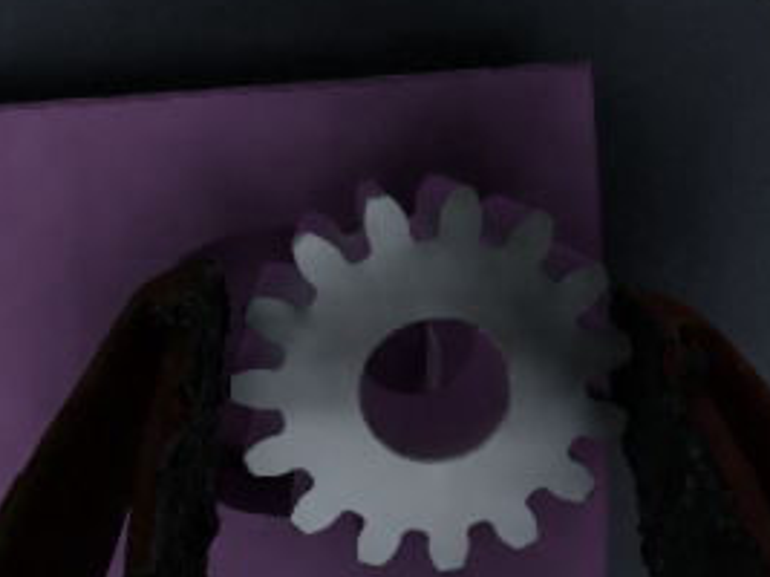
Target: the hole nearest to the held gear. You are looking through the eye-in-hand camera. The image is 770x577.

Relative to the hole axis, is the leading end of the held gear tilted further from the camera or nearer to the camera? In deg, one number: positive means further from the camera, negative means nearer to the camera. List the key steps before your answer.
If it were straight, the held gear would be seen about 18° from end-on
It's seen about 14° from end-on
Its back end leans 18 - 14 = 4° nearer to the camera, so its leading end points further from the camera
Final answer: 4
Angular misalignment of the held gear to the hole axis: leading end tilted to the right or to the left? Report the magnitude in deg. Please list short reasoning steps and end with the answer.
Leading end at (413, 337)
20 mm back along its center line: (431, 379)
If it were straight, that would be at (433, 390)
The difference has a component of 1.4 px to the left
At about 9.39 px/mm, that's 1.4 / 9.39 = 0.1 mm
Its back end leans asin(0.1 / 20) = 0° that way
Final answer: 0°
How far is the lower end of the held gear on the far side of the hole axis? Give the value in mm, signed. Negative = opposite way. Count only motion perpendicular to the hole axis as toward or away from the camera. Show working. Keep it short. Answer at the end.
Leading end at (413, 337), hole at (283, 379)
Gap along the axis ≈ 16.4 mm
Pushed straight in, it lands at (401, 306)
Its miss has a component of 61.7 px nearer to the camera
Scale that way ≈ 6.45 px/mm
Offset = 61.7 / 6.45 = 9.6 mm
Final answer: -9.6
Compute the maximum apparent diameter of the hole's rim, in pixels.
314 px
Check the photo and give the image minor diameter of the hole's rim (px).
289 px
